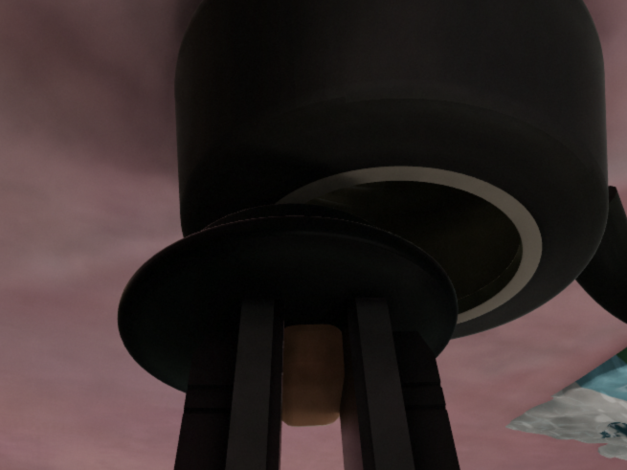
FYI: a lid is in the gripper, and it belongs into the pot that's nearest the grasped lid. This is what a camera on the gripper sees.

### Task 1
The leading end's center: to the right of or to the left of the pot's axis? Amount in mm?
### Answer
Left, 20.0 mm
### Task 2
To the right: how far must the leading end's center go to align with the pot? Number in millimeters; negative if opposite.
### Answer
20.0
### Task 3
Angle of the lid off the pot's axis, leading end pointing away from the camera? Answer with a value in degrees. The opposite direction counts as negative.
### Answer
3
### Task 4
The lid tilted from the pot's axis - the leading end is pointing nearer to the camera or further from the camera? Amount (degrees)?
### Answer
Further, 3°
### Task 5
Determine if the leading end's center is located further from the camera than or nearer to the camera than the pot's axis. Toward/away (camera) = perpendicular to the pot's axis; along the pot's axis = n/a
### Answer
Nearer
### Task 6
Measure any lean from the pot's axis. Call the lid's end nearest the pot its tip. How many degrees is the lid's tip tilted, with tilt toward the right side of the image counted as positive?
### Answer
-4°
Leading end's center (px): [290, 275]
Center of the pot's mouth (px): [393, 264]
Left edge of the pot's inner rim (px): [264, 262]
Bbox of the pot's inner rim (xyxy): [265, 180, 523, 326]
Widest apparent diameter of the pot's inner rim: 258 px
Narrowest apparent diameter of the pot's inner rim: 144 px
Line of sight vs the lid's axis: 54°
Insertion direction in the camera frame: [0.00, -0.80, 0.60]
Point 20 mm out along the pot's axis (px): [396, 355]
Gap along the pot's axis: 4.8 mm
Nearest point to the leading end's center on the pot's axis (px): [394, 284]
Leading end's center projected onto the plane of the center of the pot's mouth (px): [292, 254]
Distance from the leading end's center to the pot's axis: 20.2 mm
